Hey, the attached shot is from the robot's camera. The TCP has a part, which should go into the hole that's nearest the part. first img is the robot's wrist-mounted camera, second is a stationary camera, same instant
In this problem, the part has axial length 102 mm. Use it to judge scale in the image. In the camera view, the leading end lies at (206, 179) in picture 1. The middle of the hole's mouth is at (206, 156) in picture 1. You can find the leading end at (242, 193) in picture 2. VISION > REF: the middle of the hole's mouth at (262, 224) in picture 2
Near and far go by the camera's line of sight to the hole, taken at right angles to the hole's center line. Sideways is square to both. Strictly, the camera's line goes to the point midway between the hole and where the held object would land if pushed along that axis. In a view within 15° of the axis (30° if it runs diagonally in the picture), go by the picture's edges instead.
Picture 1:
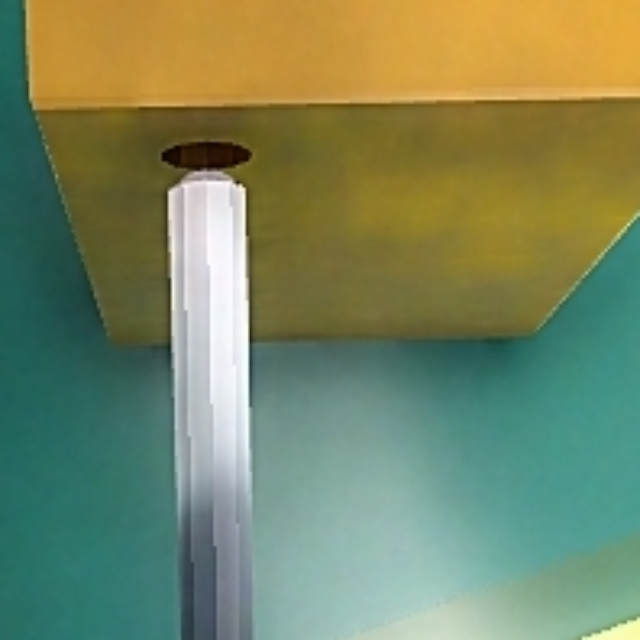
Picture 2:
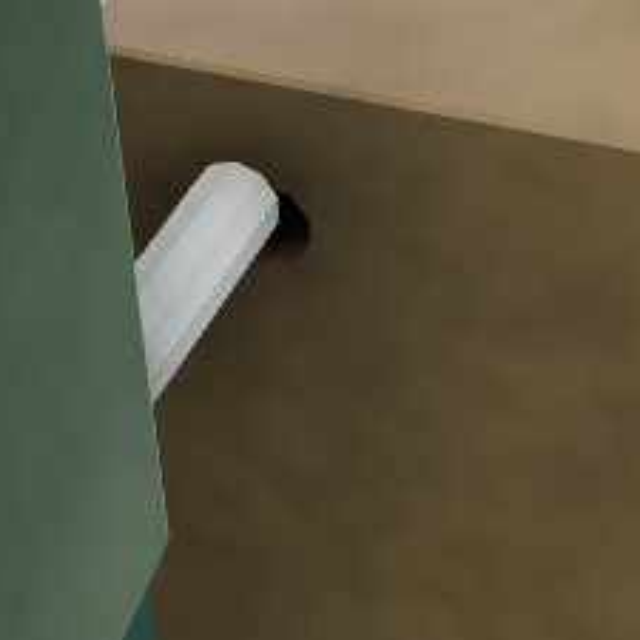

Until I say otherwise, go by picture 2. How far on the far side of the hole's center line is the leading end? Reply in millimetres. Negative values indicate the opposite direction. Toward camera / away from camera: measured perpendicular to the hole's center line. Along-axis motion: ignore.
-3.7
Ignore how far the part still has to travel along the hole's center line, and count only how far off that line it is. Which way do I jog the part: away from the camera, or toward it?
away
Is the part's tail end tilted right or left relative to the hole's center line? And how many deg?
left, 2 degrees
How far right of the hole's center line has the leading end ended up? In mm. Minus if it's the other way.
-2.0
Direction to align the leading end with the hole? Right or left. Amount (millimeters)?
right, 2.0 mm
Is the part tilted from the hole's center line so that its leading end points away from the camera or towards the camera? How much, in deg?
away, 5 degrees
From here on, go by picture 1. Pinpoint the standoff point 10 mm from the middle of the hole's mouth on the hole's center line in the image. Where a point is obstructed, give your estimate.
(209, 312)
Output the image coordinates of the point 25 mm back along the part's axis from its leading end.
(215, 562)
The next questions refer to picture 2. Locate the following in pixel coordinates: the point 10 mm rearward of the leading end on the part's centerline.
(179, 282)
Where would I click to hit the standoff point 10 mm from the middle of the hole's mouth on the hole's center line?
(202, 325)
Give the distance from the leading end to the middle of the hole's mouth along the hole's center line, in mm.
2.6 mm
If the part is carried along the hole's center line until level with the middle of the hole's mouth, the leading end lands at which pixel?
(258, 168)
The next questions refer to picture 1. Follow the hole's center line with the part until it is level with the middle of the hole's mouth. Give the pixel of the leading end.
(205, 137)
